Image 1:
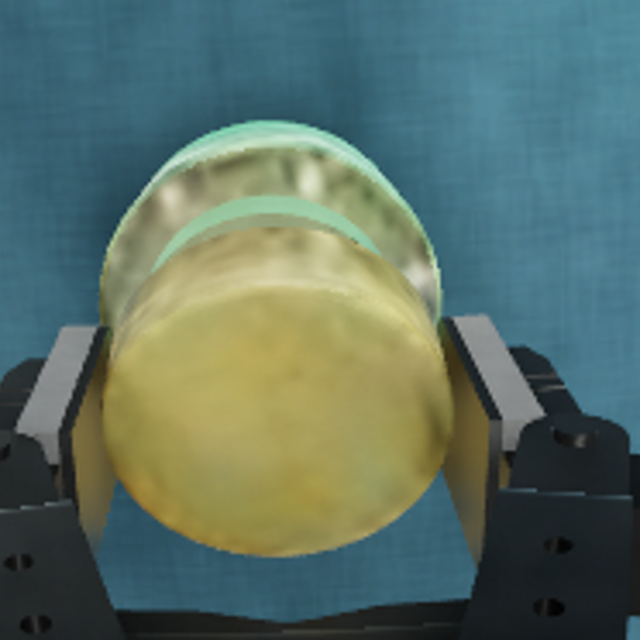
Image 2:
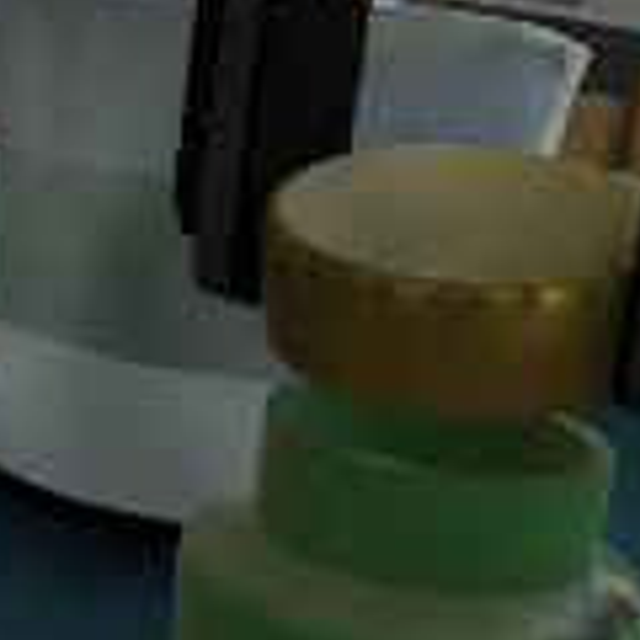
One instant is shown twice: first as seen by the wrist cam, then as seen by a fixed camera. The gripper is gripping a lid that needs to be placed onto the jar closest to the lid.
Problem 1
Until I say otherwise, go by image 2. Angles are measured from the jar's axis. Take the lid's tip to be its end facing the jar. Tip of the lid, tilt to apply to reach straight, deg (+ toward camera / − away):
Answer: 13°
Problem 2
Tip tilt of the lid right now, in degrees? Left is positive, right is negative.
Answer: -6°
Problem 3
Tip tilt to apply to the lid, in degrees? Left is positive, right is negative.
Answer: +6°
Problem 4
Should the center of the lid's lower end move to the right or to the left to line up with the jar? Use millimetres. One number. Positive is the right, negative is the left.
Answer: -0.8
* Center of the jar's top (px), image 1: (271, 346)
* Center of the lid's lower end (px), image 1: (275, 370)
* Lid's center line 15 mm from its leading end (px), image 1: (277, 435)
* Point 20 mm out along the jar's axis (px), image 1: (272, 395)
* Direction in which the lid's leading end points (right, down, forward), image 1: [-0.02, -0.36, 0.93]
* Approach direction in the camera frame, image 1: [-0.01, -0.12, 0.99]
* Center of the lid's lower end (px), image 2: (465, 326)
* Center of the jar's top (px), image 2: (441, 425)
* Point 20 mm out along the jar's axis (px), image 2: (470, 259)
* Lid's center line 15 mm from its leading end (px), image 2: (473, 205)
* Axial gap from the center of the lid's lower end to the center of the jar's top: 12.1 mm
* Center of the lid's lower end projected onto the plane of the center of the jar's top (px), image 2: (448, 425)
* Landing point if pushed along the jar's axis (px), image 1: (275, 342)
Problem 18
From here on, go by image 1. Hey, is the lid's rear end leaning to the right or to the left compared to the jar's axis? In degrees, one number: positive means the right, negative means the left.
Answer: 0
